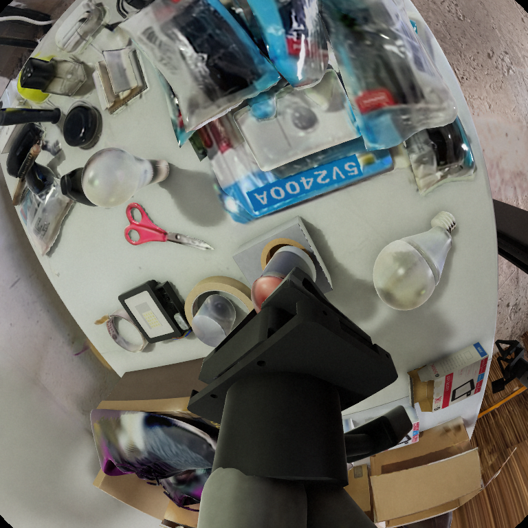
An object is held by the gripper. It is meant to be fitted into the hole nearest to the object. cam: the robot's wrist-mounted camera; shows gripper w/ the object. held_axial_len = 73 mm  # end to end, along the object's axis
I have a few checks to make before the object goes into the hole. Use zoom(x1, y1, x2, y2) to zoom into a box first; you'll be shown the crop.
zoom(230, 220, 340, 330)
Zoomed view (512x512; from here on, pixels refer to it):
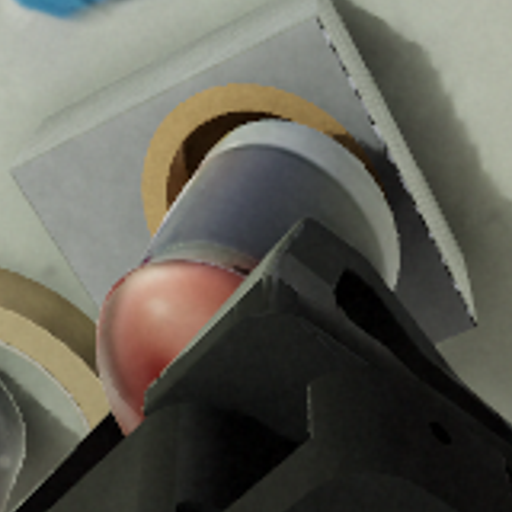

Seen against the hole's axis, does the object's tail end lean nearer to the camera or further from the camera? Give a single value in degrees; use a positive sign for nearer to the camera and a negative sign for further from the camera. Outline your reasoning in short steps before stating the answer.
Leading end at (297, 232)
10 mm back along its center line: (287, 251)
If it were straight, that would be at (295, 254)
The difference has a component of 2.0 px nearer to the camera
At about 4.6 px/mm, that's 2.0 / 4.6 = 0.4 mm
Its tail end leans asin(0.4 / 10) = 2° that way, so its leading end points further from the camera
=> +2

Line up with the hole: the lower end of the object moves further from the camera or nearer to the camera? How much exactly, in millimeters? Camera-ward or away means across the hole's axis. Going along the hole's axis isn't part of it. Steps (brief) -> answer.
Leading end at (297, 232), hole at (268, 219)
Gap along the axis ≈ 12.9 mm
Pushed straight in, it lands at (298, 207)
Its miss has a component of 14.6 px nearer to the camera
Scale that way ≈ 4.26 px/mm
Offset = 14.6 / 4.26 = 3.4 mm
=> further, 3.4 mm

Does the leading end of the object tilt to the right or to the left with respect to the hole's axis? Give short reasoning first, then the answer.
Leading end at (297, 232)
10 mm back along its center line: (287, 251)
If it were straight, that would be at (295, 254)
The difference has a component of 8.0 px to the left
At about 5.09 px/mm, that's 8.0 / 5.09 = 1.6 mm
Its tail end leans asin(1.6 / 10) = 9° that way, so its leading end points to the right
=> right
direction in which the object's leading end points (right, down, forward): [0.29, -0.34, 0.90]
